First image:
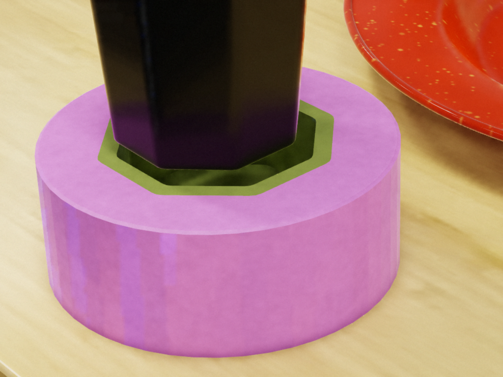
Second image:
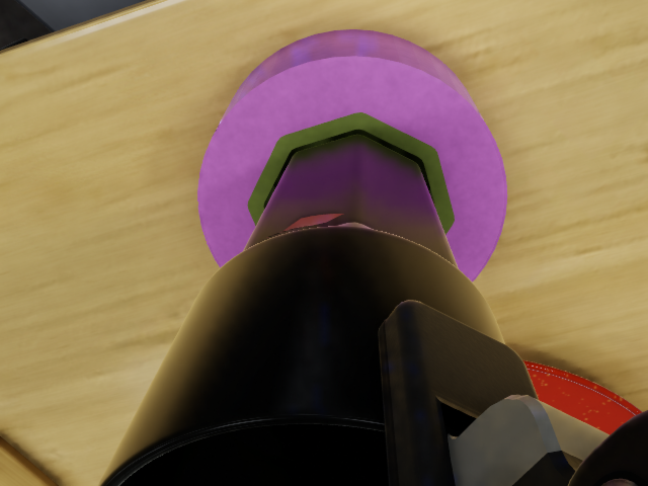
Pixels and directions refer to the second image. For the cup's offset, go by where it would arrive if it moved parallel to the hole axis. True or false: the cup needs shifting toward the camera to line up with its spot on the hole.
False
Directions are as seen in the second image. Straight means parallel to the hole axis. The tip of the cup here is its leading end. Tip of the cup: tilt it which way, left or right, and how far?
2° to the left
